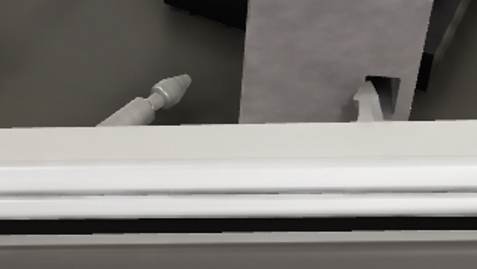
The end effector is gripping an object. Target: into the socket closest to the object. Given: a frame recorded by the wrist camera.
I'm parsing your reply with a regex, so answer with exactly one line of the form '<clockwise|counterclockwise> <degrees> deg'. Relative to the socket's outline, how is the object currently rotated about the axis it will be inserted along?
counterclockwise 17 deg

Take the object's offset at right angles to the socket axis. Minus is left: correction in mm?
2.1 mm

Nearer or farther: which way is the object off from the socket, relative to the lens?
Nearer

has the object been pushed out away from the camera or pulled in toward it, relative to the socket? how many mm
pulled in toward the camera, 2.2 mm

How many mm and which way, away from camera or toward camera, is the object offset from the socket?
2.2 mm toward the camera.
